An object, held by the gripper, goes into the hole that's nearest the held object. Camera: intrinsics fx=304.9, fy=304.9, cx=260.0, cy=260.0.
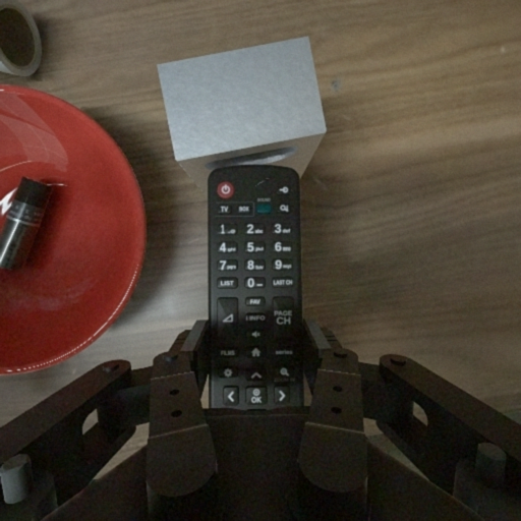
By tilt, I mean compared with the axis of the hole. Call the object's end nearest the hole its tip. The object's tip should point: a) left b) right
a
